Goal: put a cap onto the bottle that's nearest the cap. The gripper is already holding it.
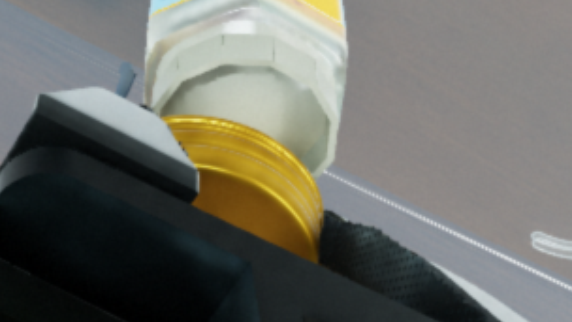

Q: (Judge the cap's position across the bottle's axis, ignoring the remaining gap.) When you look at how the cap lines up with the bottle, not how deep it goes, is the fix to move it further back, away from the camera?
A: Yes

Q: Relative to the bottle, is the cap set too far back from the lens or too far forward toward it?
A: Too far forward toward the lens, 1.4 mm.

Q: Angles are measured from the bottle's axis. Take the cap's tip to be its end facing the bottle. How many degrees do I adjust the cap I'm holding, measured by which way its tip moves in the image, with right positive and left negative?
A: -5°

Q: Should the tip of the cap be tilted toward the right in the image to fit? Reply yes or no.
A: no

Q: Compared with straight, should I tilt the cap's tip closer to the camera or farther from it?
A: Farther from the camera.

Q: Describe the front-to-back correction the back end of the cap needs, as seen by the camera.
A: Leaning toward the camera

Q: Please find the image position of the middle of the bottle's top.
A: (242, 135)

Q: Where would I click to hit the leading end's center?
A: (201, 205)

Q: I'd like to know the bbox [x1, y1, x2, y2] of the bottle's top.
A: [149, 57, 338, 207]

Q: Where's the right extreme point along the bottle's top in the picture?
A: (338, 139)

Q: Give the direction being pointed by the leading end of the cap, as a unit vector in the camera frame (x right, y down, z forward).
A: [0.15, -0.58, 0.80]

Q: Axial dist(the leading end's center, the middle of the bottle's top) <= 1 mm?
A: no

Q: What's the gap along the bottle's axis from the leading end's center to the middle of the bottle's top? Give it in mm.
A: 21.3 mm

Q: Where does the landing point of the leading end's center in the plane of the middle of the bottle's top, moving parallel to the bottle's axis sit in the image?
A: (205, 128)
